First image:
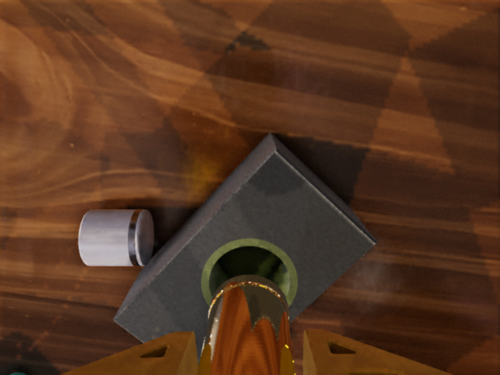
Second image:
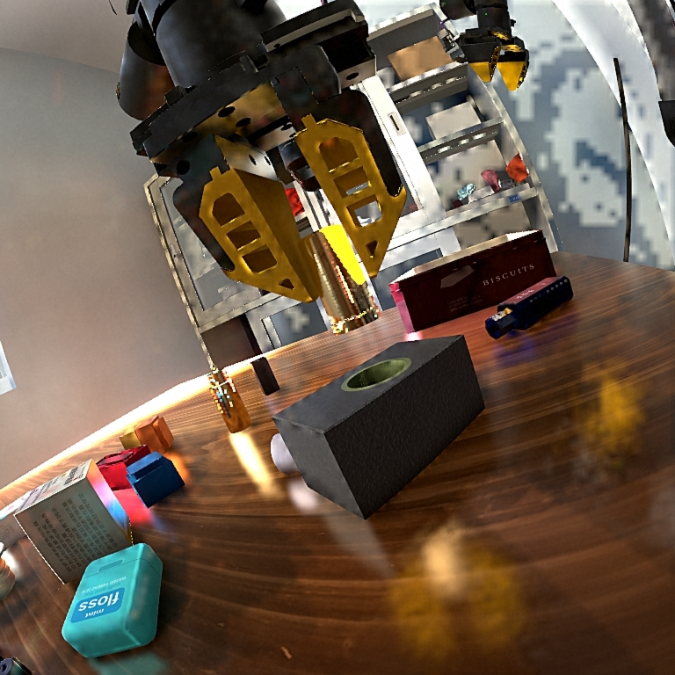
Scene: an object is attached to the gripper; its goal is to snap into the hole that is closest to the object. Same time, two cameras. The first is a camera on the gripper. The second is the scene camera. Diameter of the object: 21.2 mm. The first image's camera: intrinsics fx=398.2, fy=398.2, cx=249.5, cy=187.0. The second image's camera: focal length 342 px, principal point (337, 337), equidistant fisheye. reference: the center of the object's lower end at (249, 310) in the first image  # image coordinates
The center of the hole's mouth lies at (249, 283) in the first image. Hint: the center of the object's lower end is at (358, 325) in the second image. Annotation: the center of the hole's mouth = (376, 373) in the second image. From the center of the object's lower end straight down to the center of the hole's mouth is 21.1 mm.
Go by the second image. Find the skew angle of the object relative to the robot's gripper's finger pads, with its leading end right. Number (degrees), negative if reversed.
0
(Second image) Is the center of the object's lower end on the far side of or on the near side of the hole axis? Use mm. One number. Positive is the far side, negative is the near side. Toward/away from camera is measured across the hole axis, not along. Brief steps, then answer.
The second image: leading end at (358, 325), hole at (376, 373)
The first image: leading end at (249, 310), hole at (249, 283)
Let g be the gap along the axis, d the offset away from the second image's camera, and s the offset to the right in the second image
s ≈ 0.6 mm
In the second image it looks 21.3 mm out along the axis: 0.96 g + 0.27 d = 21.3
In the first image it looks 7.1 mm out along the axis: 0.48 g - 0.86 d - 0.18 s = 7.1
Solving: g = 21.2 mm, d = 3.5 mm
Answer: 3.5
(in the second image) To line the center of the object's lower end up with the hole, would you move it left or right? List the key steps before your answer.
Leading end at (358, 325), hole at (376, 373)
Gap along the axis ≈ 21.1 mm
Pushed straight in, it lands at (376, 370)
Its miss has a component of 1.4 px right
Scale that way ≈ 2.37 px/mm
Offset = 1.4 / 2.37 = 0.6 mm
Answer: Left
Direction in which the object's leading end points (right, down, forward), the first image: [0.01, -0.25, 0.97]
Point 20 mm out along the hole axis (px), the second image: (358, 329)
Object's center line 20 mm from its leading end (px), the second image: (339, 280)
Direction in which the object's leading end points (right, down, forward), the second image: [0.39, 0.91, 0.12]
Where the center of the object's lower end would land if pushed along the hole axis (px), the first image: (249, 273)
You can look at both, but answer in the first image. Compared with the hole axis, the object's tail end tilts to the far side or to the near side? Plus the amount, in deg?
Near side, 1°
